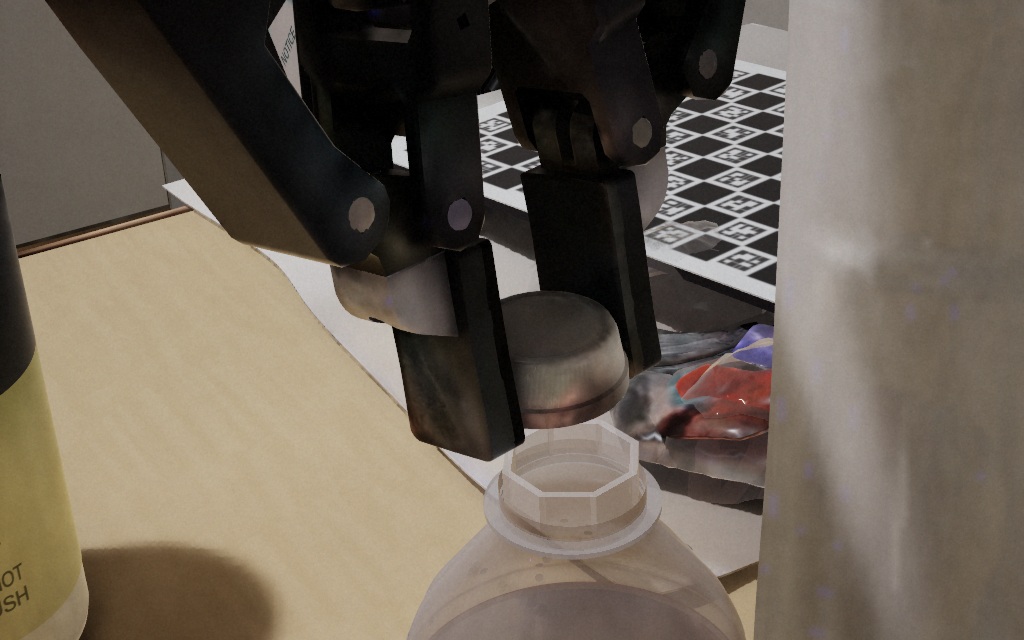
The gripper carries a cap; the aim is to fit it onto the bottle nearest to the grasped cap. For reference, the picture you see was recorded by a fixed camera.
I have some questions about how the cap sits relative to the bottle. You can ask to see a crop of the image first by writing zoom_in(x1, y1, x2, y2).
zoom_in(440, 240, 730, 530)
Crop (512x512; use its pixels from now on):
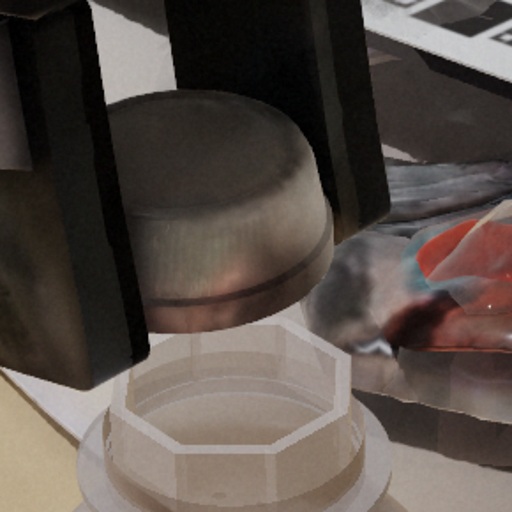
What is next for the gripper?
Shift the cap 4.1 mm right and 10.3 mm closer to the camera. Then guide it straight on.
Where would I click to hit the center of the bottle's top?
(231, 382)
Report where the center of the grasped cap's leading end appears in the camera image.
(184, 250)
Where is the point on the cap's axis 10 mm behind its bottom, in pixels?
(179, 163)
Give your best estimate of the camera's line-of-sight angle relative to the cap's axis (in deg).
58
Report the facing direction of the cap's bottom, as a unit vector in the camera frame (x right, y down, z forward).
[0.06, 0.87, 0.50]
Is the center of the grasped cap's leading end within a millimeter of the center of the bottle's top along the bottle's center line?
no
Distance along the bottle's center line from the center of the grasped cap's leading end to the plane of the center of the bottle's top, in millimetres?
8.7 mm
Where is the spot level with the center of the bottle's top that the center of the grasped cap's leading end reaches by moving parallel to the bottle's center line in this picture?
(187, 324)
